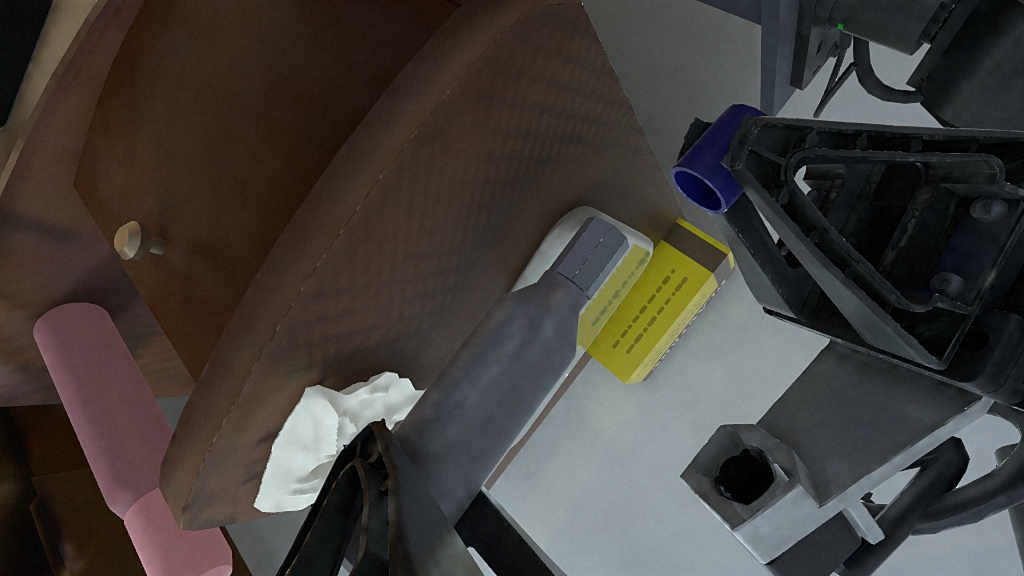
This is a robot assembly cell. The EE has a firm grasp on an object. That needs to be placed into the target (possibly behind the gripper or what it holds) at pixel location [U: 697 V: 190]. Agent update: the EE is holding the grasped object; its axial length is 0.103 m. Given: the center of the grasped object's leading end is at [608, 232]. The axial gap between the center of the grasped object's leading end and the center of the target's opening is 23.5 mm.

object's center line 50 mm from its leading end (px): [496, 381]
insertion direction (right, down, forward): [0.68, -0.74, 0.00]
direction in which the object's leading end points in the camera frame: [0.60, -0.79, 0.14]
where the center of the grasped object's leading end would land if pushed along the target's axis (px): [666, 168]
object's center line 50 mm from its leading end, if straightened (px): [483, 367]
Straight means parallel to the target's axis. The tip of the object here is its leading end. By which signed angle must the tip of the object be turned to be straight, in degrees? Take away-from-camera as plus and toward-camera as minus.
-7°
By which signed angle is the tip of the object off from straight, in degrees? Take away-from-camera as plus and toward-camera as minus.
+7°
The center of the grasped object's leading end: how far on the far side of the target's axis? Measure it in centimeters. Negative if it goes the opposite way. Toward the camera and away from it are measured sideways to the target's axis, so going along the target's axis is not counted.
0.20
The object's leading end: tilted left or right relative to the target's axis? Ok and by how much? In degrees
left, 6°
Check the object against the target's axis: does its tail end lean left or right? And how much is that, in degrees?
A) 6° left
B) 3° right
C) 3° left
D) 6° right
D
